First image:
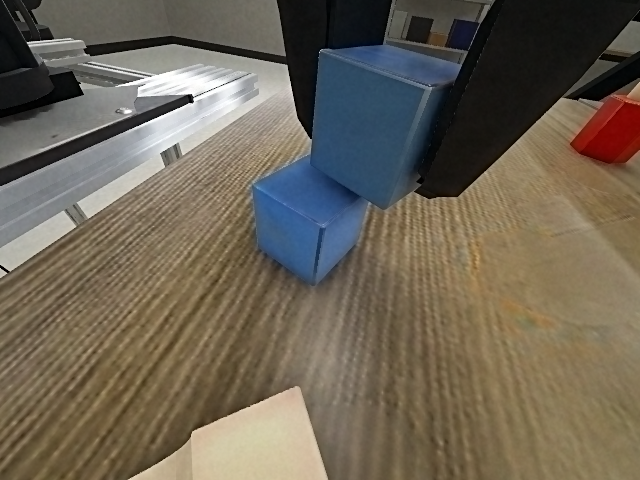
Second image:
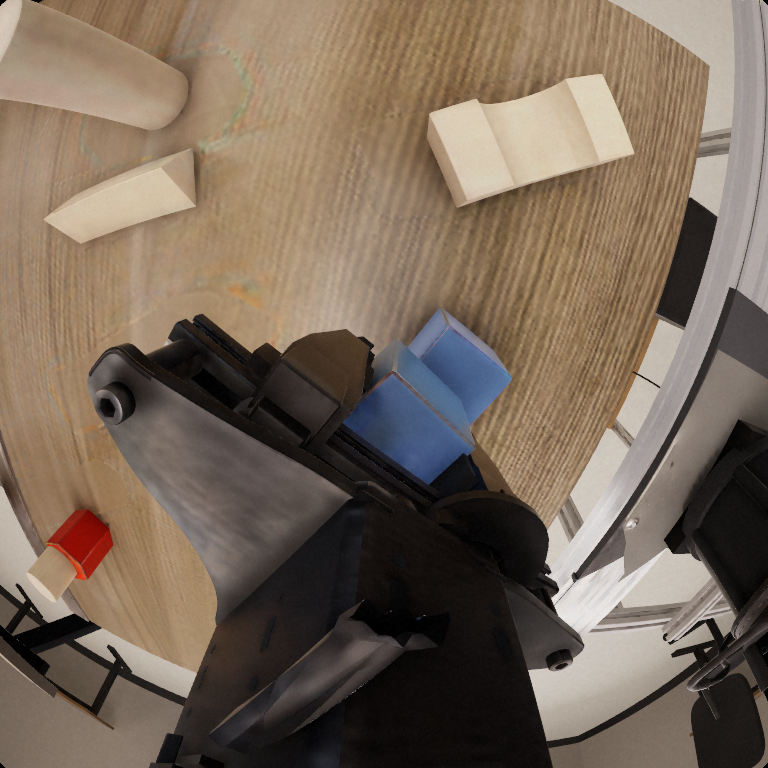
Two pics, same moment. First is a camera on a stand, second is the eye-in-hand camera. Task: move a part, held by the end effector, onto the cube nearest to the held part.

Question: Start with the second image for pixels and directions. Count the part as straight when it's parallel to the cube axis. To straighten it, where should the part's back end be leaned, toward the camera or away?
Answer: It should be leaned away from the camera.

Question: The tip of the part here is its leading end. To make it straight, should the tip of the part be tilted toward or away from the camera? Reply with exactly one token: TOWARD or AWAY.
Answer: TOWARD

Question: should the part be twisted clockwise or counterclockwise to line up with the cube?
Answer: counterclockwise

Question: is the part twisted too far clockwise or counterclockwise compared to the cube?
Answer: clockwise

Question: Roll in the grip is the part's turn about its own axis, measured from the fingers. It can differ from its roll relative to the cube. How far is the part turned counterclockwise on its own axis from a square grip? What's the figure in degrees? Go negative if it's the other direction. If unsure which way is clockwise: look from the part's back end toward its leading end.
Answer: -5

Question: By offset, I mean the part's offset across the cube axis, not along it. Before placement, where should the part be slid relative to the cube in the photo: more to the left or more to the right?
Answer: It should be slid more to the right.

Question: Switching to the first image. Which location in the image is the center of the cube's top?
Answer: (314, 183)

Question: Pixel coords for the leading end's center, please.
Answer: (372, 171)

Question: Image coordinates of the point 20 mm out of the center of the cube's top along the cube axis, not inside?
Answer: (321, 118)

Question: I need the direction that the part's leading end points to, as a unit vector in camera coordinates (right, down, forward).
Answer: [-0.11, 0.68, 0.73]

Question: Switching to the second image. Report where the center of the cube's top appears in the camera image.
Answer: (452, 387)

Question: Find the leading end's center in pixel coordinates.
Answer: (395, 400)

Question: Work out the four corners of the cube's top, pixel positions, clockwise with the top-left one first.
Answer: (448, 323), (516, 379), (455, 443), (387, 396)

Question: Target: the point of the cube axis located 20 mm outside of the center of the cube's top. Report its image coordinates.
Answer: (460, 417)

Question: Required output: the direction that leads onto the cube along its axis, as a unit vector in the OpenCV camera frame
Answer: [0.06, -0.39, 0.92]

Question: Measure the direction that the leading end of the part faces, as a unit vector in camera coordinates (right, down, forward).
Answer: [0.06, -0.36, 0.93]

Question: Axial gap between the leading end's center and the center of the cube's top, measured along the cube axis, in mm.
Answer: 5.1 mm

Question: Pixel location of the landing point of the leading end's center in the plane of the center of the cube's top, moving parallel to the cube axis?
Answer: (396, 393)

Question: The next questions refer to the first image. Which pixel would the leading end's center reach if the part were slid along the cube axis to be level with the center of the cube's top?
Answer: (368, 184)
